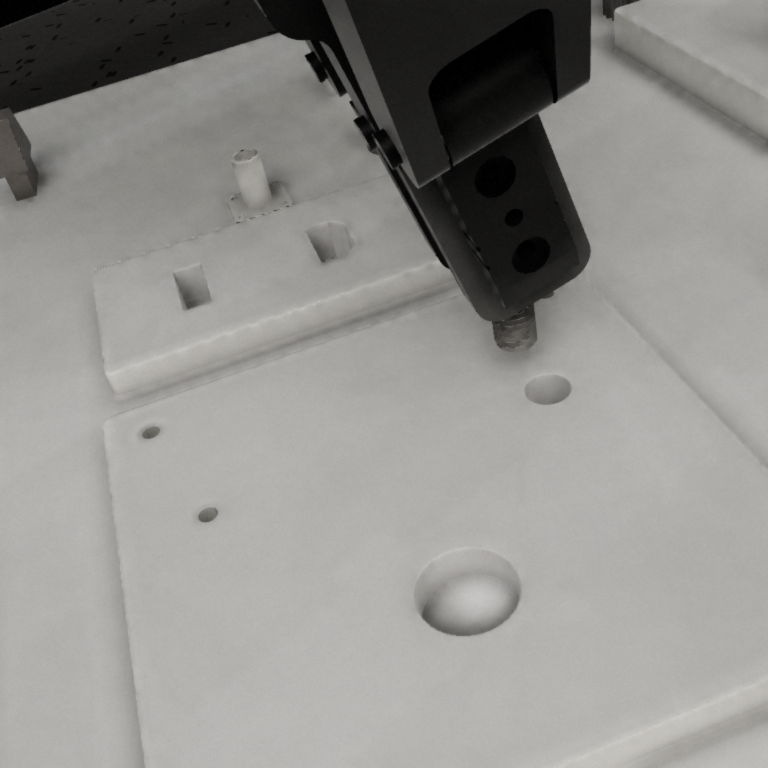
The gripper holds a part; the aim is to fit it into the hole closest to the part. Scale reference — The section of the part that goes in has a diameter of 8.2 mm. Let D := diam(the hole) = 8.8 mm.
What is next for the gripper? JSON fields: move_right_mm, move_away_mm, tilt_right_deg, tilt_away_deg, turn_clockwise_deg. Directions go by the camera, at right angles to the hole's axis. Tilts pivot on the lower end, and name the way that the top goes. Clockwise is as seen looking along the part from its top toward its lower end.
{"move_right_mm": 5.0, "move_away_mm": -3.5, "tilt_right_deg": 0, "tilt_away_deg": 0, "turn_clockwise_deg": 0}
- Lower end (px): (515, 338)
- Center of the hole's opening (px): (547, 388)
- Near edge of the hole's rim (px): (549, 403)
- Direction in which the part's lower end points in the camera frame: [0.18, 0.75, 0.64]
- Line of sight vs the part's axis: 52°
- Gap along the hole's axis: 11 mm
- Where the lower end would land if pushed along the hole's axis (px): (521, 379)
